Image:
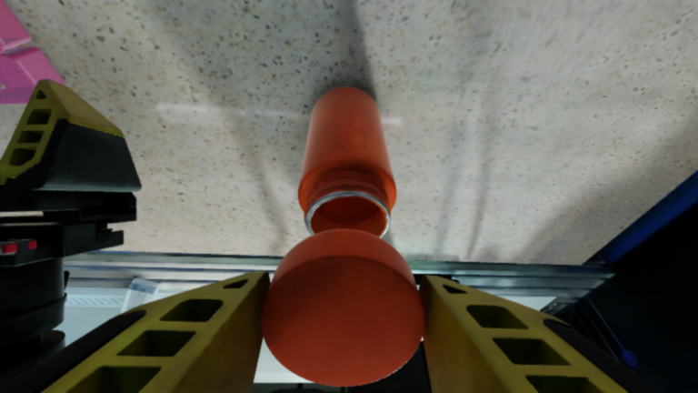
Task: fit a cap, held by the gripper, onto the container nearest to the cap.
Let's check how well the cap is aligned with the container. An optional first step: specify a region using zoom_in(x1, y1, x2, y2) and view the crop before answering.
zoom_in(210, 140, 460, 390)
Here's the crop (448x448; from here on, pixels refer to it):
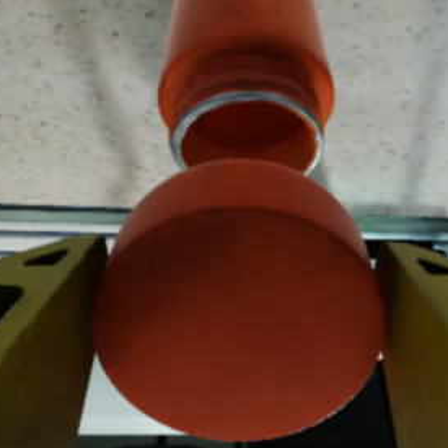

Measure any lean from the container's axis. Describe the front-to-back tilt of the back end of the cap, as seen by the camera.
Leaning toward the camera

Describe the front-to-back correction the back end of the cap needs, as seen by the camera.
Leaning away from the camera

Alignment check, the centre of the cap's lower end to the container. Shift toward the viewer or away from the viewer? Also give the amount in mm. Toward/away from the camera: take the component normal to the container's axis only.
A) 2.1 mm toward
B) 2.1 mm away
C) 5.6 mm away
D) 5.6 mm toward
C

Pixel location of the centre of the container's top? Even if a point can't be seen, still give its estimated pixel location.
[247, 150]

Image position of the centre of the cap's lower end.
[239, 267]

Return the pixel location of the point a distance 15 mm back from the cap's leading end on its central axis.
[238, 322]

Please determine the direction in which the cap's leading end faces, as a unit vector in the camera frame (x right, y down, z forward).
[-0.01, -0.32, 0.95]

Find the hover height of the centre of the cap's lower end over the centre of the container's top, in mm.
36.4 mm

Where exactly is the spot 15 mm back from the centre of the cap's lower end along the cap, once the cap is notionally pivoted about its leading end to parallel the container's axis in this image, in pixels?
[240, 344]

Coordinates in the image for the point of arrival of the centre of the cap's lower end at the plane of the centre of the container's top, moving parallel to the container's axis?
[239, 136]

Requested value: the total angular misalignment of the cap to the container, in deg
25 degrees
